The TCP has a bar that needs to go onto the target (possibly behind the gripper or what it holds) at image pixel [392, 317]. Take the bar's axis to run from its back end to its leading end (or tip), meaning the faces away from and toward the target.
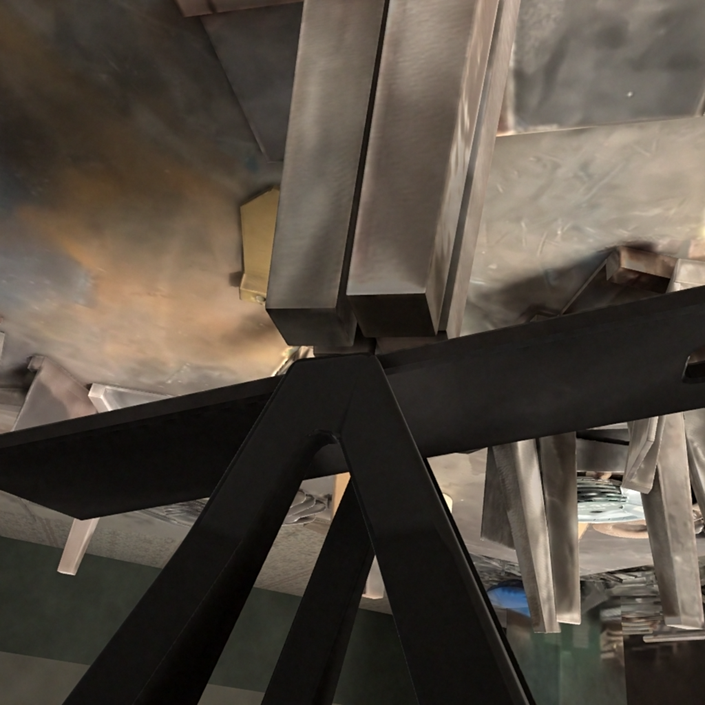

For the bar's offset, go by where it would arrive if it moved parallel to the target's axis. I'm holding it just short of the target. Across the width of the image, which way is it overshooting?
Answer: To the left.
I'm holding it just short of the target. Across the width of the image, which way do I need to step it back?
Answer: To the right.
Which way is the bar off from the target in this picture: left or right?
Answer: left
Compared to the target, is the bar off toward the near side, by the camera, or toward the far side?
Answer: Toward the far side, 4.2 mm.
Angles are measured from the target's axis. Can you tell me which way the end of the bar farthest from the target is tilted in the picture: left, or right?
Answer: Right
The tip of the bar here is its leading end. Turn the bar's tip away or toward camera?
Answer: toward
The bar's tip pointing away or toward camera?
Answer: away
